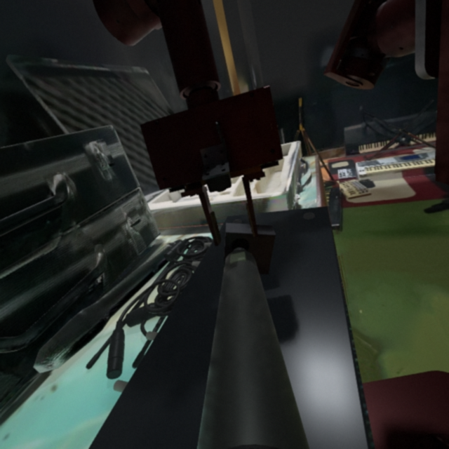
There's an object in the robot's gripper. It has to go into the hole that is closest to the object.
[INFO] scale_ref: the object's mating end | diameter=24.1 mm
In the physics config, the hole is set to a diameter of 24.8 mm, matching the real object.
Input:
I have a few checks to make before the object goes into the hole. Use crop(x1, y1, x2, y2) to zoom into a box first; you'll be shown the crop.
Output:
crop(210, 220, 310, 320)
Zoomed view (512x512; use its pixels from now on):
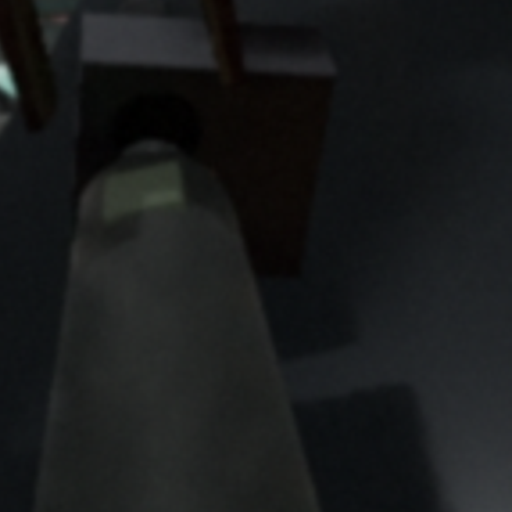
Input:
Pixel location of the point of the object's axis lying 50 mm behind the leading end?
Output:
(157,258)
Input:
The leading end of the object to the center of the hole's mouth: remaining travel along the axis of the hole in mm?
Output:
13.3 mm
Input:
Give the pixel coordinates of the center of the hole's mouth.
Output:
(156,133)
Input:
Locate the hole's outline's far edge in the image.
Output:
(159,172)
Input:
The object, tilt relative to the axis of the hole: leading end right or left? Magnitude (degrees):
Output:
0 deg
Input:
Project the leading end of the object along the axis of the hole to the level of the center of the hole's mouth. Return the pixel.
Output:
(150,152)
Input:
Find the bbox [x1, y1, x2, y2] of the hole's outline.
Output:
[109, 92, 203, 172]
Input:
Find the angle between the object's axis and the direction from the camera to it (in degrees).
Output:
19 deg
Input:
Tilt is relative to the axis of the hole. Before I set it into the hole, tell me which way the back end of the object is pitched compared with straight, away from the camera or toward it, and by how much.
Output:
Toward the camera by 16°
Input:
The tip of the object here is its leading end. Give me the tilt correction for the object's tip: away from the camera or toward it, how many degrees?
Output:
Toward the camera, 16°
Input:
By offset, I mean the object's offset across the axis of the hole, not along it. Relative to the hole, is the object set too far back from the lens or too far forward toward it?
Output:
Too far back from the lens, 6.0 mm.
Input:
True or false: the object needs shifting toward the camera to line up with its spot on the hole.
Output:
True
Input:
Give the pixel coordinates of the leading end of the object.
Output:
(153,181)
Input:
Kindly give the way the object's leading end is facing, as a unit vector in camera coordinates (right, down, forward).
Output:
[0.04, -0.20, 0.98]
